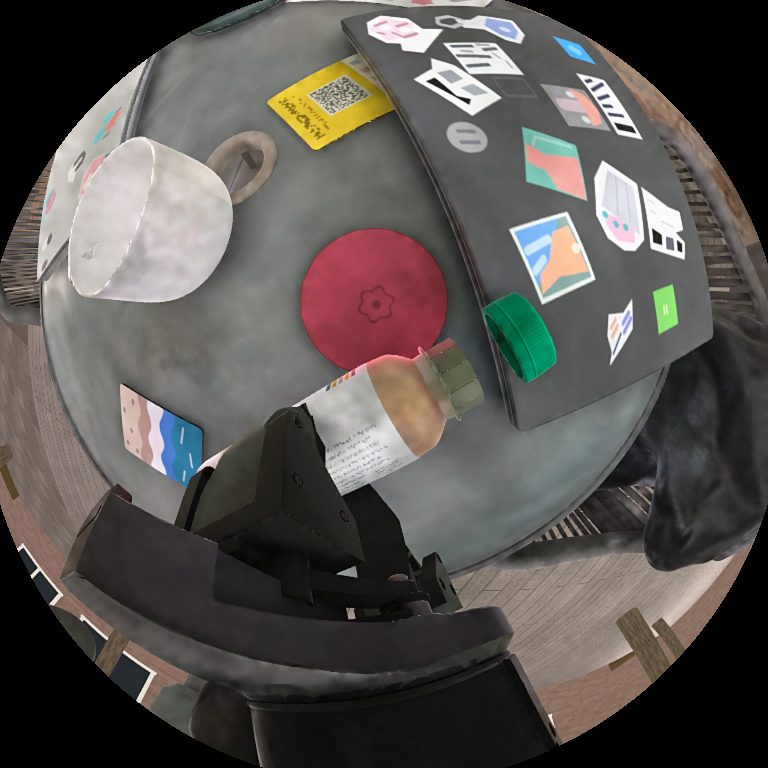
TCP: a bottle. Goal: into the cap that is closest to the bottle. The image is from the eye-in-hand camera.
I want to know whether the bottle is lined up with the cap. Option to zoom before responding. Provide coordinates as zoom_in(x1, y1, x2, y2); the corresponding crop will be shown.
zoom_in(280, 240, 570, 530)
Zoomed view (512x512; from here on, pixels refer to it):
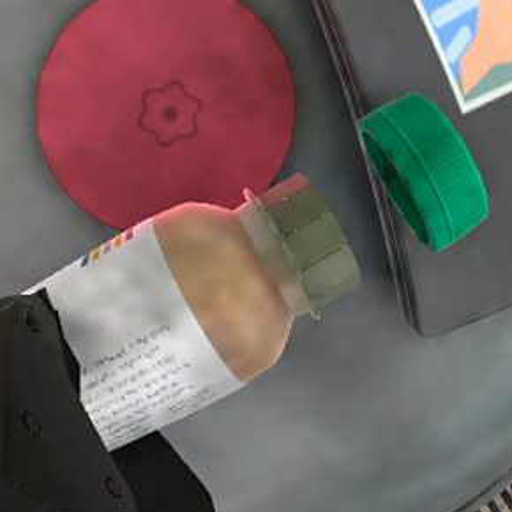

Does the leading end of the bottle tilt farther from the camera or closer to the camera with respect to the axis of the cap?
Farther

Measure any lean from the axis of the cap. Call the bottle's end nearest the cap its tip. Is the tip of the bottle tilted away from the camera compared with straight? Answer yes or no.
yes

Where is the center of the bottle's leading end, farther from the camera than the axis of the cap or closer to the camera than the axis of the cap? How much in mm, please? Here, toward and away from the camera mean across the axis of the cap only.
Hard to tell from this view: probably between 8.0 mm closer and 6.0 mm farther. A closer look or another angle would help.
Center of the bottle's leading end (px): x=327, y=228
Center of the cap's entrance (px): x=395, y=187
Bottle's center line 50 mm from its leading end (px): x=170, y=317
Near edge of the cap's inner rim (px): x=404, y=182
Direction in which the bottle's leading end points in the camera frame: [0.86, -0.49, -0.12]
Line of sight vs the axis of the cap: 82 degrees
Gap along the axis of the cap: 21.5 mm
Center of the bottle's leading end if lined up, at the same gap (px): x=327, y=228
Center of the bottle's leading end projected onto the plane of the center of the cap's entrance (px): x=394, y=188
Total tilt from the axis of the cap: 10 degrees
